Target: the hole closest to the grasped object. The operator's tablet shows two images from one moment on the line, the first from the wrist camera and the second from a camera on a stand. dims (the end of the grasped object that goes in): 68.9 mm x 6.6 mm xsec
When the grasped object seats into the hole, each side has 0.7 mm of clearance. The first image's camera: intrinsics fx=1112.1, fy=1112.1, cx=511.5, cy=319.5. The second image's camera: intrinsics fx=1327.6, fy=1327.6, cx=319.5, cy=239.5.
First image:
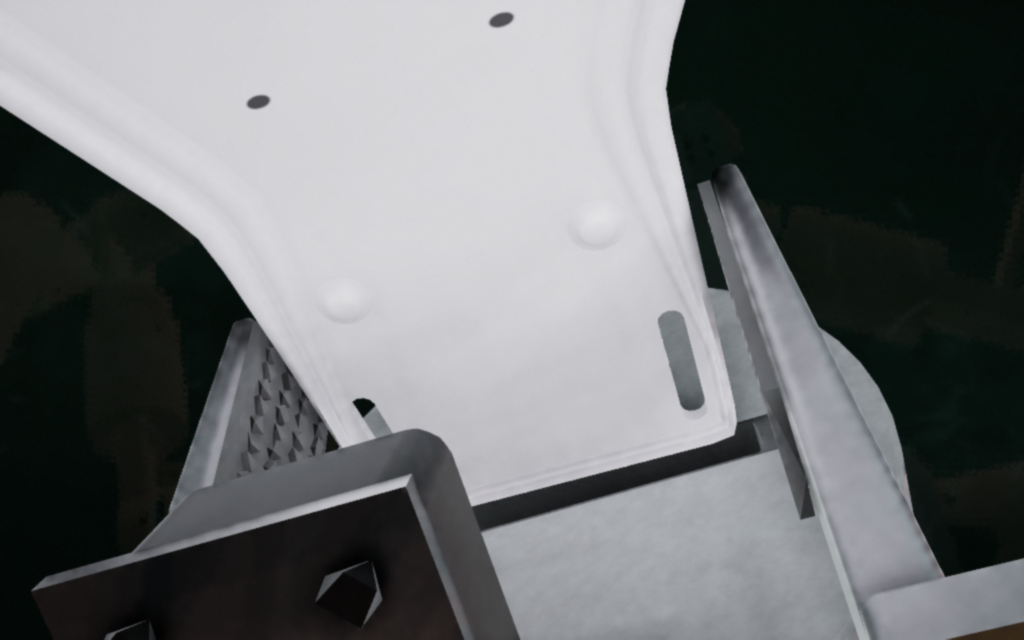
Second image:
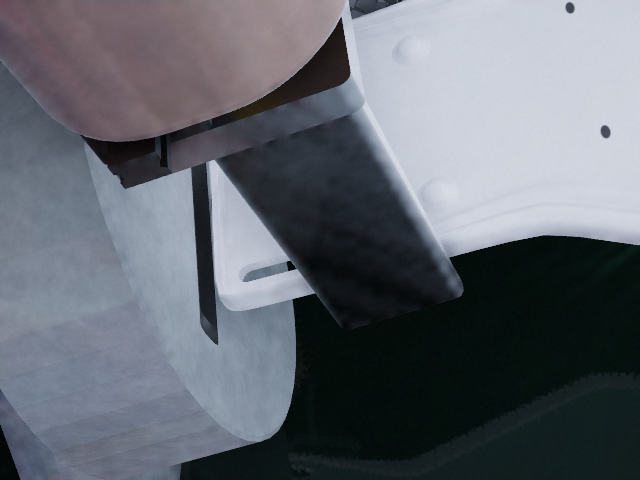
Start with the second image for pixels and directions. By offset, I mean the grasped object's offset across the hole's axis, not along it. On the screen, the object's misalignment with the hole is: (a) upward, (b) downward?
(b) downward
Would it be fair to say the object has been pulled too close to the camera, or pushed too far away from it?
pushed
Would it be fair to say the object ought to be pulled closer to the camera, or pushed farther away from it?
pulled
